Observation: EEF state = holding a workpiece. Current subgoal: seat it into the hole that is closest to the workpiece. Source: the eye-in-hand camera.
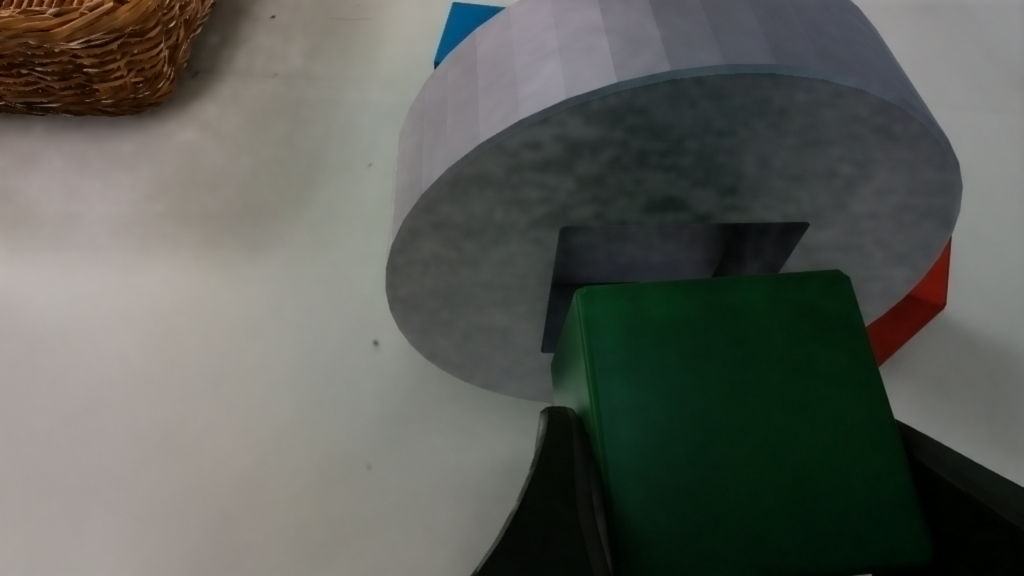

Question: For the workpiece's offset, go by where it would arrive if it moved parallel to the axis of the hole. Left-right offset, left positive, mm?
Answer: -2.4 mm
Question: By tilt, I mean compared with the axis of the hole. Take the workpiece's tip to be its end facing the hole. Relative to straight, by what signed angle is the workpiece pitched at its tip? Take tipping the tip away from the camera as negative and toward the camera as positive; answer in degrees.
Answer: +12°
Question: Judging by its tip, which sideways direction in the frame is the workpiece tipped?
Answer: Right
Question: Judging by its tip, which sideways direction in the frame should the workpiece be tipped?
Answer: Left
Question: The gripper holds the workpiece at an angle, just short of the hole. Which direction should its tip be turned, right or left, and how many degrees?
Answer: Left, 2 degrees
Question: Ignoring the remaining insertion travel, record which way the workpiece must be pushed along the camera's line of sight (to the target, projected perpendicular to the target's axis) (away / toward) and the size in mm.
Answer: Away, 10.1 mm
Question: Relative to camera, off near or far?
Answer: Near
